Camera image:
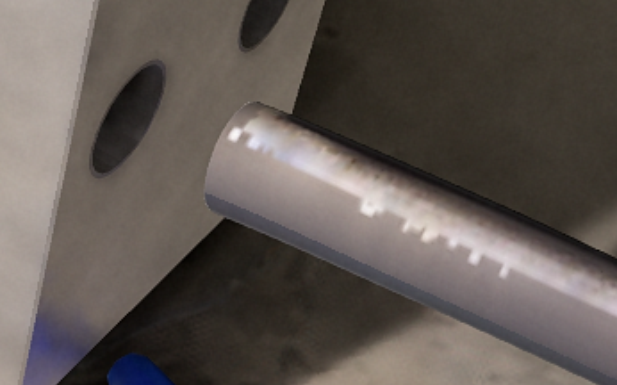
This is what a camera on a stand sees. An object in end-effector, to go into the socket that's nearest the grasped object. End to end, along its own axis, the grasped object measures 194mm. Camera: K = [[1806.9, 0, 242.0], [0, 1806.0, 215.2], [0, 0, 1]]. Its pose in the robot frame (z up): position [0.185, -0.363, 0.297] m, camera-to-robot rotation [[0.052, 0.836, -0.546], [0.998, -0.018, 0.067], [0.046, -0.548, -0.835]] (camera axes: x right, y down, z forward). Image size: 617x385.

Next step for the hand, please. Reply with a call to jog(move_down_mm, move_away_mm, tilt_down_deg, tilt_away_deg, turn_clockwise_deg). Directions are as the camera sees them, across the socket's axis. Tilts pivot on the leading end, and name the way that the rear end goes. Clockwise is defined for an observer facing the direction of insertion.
jog(2.5, 1.2, 4, 3, 0)

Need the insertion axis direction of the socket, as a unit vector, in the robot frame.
[-0.57, -0.82, 0.00]

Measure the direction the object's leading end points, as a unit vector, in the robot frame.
[-0.53, -0.84, -0.08]

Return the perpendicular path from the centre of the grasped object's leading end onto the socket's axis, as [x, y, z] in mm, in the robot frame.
[1.2, -0.9, -2.3]

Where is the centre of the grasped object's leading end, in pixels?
(231, 155)

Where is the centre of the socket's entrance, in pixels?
(128, 119)

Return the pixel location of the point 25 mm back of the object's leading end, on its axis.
(382, 220)

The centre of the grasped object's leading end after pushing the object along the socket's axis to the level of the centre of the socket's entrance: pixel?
(133, 104)

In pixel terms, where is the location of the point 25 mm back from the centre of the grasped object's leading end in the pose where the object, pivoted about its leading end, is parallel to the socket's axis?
(378, 233)

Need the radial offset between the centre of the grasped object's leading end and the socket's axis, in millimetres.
2.8
